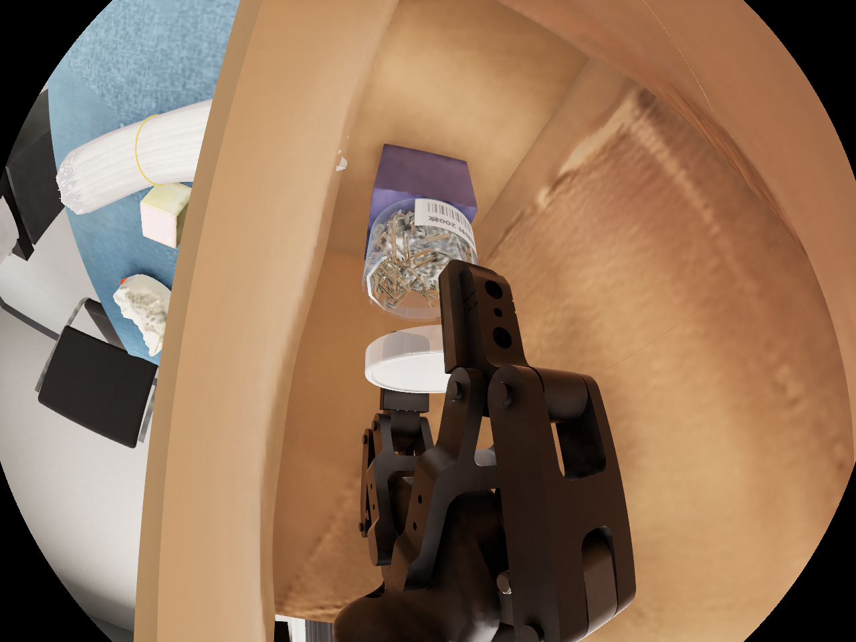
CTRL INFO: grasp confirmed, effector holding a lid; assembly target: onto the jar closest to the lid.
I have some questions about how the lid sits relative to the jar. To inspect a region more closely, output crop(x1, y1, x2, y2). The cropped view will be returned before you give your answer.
crop(320, 190, 570, 440)
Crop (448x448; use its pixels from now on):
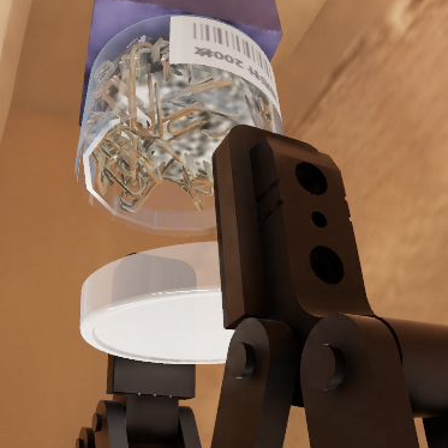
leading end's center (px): (213, 296)
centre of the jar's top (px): (181, 175)
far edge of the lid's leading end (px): (210, 331)
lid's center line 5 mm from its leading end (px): (214, 318)
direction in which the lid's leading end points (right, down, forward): [-0.04, -0.90, 0.43]
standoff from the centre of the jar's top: 34.8 mm
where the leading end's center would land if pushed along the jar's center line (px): (209, 174)
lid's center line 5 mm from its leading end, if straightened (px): (214, 317)

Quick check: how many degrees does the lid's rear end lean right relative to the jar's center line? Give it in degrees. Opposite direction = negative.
1

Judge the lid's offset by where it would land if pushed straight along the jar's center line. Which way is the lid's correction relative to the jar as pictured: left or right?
Left

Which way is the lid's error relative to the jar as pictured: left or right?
Right

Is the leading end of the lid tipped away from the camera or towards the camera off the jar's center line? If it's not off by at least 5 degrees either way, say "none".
towards

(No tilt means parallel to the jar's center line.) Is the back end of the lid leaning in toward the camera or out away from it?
away
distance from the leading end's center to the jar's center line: 6.9 mm
